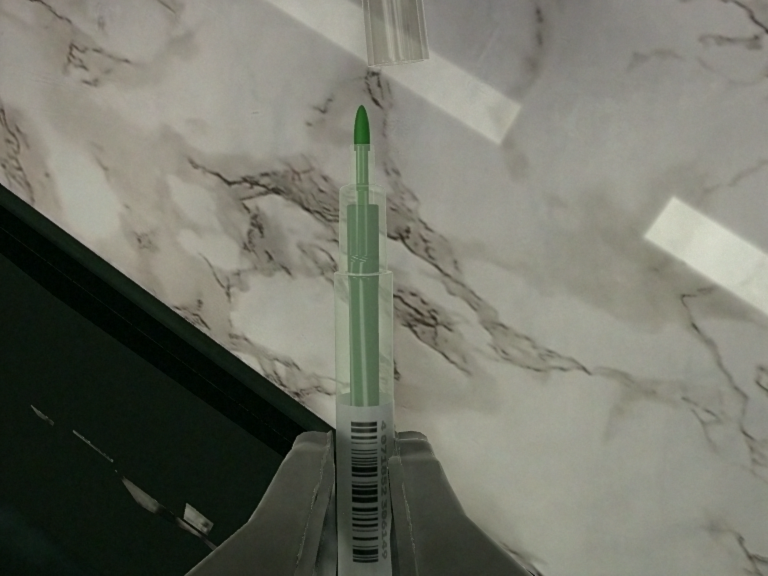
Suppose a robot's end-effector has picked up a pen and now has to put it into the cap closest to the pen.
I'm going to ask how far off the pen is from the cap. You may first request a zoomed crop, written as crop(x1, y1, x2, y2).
crop(230, 40, 490, 300)
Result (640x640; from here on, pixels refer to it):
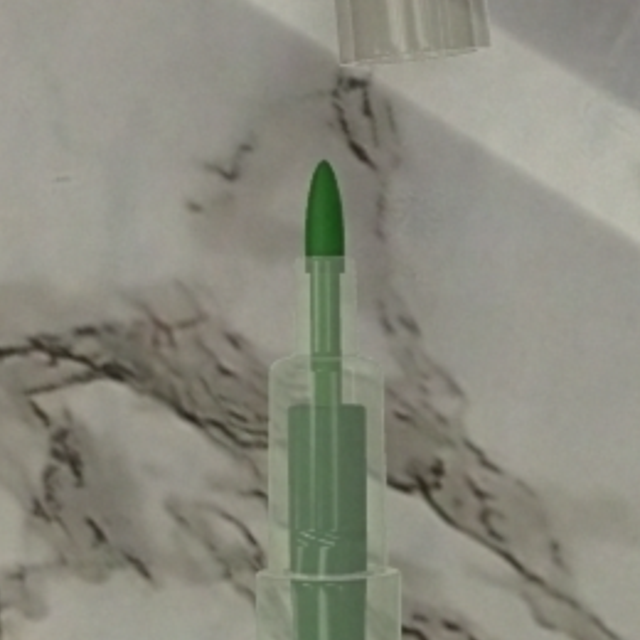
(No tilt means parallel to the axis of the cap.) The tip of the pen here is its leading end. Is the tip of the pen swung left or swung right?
It's swung right.
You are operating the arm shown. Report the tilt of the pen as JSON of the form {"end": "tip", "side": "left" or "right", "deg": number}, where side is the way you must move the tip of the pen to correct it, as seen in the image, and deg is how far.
{"end": "tip", "side": "left", "deg": 6}
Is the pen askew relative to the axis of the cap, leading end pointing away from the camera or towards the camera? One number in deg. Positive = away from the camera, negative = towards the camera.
3
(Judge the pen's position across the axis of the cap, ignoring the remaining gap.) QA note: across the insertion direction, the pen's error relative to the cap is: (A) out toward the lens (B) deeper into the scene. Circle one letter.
A
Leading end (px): [323, 159]
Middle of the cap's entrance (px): [415, 56]
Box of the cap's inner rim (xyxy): [354, 48, 477, 64]
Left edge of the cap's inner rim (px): [353, 64]
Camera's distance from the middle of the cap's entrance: 15.0 cm
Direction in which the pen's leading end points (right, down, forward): [-0.01, -0.99, -0.14]
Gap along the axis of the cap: 6.2 mm
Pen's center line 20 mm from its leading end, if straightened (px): [359, 463]
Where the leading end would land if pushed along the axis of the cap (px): [312, 61]
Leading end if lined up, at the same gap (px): [425, 149]
